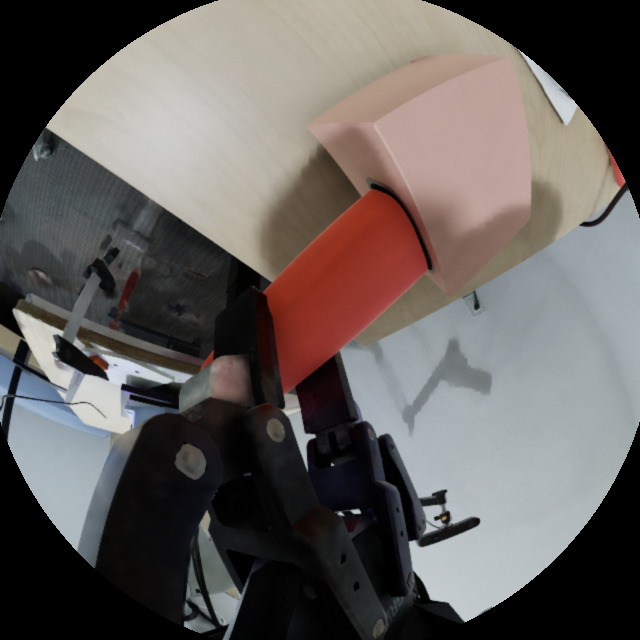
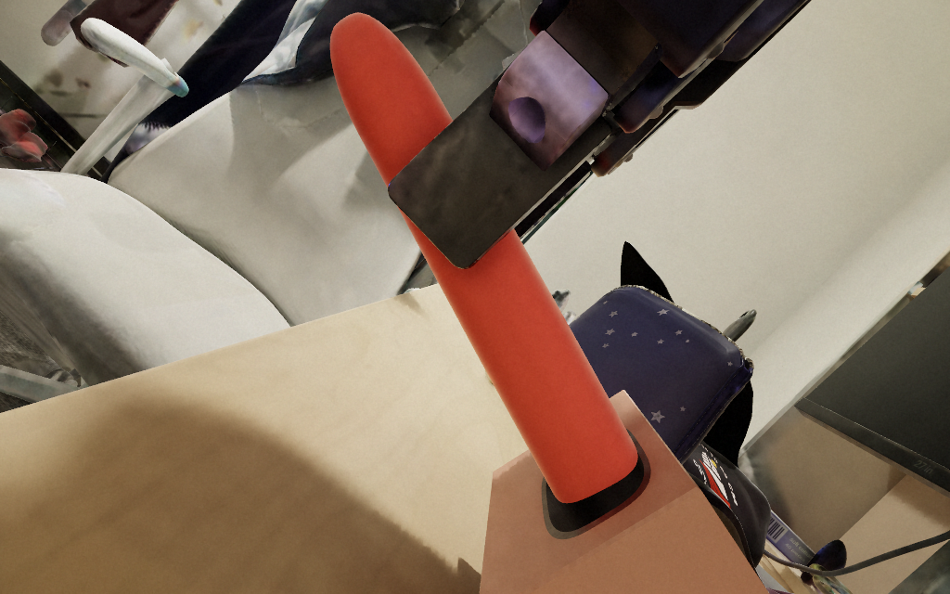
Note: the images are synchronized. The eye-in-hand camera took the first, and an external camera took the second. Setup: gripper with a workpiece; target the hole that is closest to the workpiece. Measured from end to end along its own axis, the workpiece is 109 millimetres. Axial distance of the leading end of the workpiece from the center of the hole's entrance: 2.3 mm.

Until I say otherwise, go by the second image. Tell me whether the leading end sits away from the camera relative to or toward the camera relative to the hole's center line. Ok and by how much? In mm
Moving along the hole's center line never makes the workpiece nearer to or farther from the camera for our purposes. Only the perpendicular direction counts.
away, 1.1 mm
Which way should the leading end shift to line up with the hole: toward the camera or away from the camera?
toward
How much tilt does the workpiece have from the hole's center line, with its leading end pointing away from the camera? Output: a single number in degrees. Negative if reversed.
-1
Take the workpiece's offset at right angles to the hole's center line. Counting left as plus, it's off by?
-1.9 mm
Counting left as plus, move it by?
1.9 mm
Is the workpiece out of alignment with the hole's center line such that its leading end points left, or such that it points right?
left
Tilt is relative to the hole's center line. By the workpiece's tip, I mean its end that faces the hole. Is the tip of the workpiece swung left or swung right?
It's swung left.
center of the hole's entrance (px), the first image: (404, 230)
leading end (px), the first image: (402, 233)
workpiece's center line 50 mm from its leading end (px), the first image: (302, 326)
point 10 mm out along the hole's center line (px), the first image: (385, 246)
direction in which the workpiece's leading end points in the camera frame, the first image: [0.72, -0.67, -0.19]
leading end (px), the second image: (591, 459)
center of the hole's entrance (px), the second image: (590, 474)
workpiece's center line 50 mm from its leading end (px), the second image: (480, 259)
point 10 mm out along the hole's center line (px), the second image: (565, 436)
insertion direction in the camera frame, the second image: [0.55, 0.83, 0.02]
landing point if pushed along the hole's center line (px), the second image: (596, 468)
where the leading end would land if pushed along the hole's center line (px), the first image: (406, 230)
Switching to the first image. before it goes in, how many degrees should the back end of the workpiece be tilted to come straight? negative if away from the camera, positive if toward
-5°
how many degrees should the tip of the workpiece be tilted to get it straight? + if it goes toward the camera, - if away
+5°
